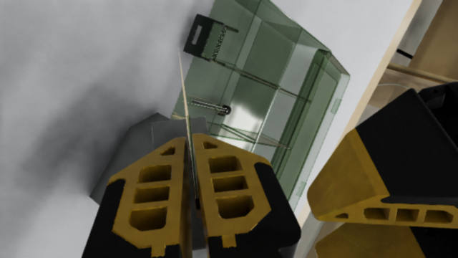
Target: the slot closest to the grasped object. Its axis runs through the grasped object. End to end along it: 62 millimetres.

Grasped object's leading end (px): [192, 165]
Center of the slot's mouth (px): [194, 171]
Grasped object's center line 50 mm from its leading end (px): [185, 97]
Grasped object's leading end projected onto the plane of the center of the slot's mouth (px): [193, 171]
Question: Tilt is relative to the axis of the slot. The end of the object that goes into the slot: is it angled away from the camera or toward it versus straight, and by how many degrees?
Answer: Toward the camera, 11°
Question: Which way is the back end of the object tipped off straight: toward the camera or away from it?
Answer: The back end is tipped away from the camera.
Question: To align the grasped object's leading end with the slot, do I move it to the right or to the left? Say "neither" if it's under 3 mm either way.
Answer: neither
